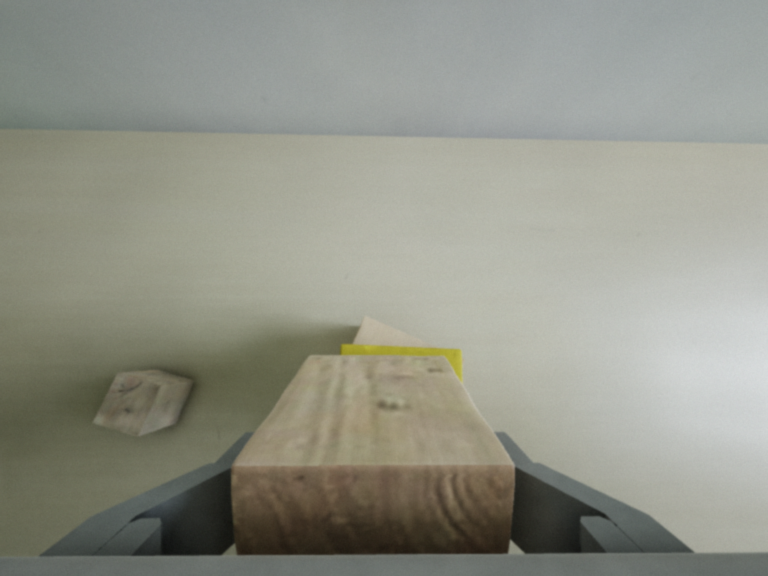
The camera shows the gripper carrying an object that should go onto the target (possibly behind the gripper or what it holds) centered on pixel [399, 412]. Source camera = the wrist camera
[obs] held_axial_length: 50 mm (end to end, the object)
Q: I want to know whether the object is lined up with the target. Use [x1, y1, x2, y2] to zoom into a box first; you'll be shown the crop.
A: [250, 250, 560, 560]
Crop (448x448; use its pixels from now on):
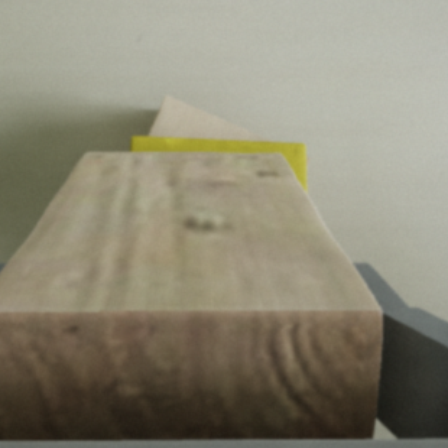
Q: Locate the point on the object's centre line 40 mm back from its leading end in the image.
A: (179, 403)
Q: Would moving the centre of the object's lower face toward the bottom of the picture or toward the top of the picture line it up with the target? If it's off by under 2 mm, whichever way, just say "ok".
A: down
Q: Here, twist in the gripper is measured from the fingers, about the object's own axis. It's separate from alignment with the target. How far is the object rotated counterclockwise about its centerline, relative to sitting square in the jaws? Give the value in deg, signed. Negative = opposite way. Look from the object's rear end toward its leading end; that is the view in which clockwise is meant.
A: 0
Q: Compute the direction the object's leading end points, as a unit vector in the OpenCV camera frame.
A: [-0.02, -0.12, 0.99]
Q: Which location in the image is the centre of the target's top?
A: (216, 234)
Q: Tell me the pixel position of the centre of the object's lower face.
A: (183, 242)
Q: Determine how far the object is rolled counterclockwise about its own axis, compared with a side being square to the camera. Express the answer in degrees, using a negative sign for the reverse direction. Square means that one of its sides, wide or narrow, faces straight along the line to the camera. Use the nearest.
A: 1
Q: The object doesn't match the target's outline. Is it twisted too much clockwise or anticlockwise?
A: anticlockwise
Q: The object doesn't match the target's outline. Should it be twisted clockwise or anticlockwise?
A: clockwise
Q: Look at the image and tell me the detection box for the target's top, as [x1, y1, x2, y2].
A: [112, 134, 313, 346]
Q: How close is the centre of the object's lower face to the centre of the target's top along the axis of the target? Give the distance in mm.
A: Can't tell exactly from nearly end-on: roughly 14 to 28 mm. A side view would settle it.
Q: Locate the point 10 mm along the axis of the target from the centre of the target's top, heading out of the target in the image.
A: (219, 242)
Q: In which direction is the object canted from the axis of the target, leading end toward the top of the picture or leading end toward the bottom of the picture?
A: up
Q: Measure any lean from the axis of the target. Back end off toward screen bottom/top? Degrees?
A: Toward screen bottom, 21°
